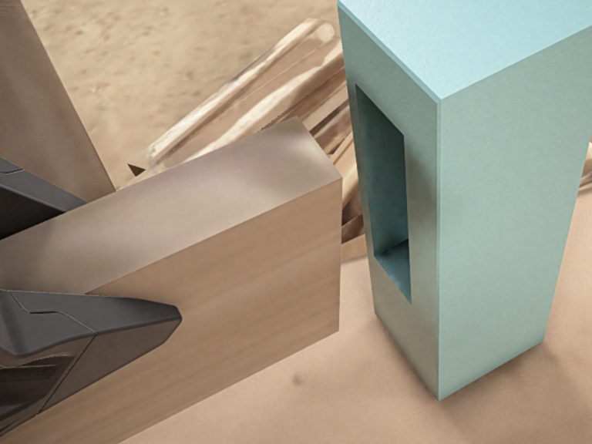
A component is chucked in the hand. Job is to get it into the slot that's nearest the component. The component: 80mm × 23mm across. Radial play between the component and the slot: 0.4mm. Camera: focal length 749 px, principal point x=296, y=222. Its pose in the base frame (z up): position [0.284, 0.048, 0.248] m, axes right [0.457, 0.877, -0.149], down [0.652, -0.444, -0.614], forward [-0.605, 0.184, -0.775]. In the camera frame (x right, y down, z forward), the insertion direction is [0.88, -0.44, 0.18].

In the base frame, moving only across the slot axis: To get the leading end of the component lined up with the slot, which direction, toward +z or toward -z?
-z

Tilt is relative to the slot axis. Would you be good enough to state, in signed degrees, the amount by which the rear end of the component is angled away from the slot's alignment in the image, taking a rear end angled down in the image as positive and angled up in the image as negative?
-2°

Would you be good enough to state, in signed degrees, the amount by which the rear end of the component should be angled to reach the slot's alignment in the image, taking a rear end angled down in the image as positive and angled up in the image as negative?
+2°

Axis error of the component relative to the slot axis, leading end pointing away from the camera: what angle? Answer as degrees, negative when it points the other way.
+4

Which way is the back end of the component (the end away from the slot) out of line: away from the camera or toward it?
Toward it

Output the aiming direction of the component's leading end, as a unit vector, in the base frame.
[-0.01, 1.00, -0.07]

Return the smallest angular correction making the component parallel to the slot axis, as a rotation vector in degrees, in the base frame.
[4, 0, -1]

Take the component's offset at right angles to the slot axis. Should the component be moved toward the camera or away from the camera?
away from the camera

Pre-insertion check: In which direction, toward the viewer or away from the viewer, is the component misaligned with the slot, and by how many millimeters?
Toward the viewer, 3 mm

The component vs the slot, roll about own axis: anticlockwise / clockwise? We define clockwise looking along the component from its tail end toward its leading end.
Clockwise

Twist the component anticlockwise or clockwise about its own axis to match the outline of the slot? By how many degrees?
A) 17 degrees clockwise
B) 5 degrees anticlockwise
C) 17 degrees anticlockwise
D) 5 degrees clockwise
B

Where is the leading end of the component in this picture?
x=320, y=236

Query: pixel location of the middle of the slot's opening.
x=386, y=206

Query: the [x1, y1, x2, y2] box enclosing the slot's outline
[355, 82, 411, 305]

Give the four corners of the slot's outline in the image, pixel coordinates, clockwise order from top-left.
x=355, y=82, x=403, y=135, x=411, y=305, x=374, y=256

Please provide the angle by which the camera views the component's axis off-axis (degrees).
74 degrees

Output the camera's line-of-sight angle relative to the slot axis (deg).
73 degrees

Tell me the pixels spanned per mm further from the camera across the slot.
1.0

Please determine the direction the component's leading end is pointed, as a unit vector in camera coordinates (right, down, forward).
[0.88, -0.41, 0.25]

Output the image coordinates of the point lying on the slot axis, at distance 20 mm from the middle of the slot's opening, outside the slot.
x=328, y=236

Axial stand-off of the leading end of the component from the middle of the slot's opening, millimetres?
23 mm

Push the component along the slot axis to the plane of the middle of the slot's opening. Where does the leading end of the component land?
x=388, y=201
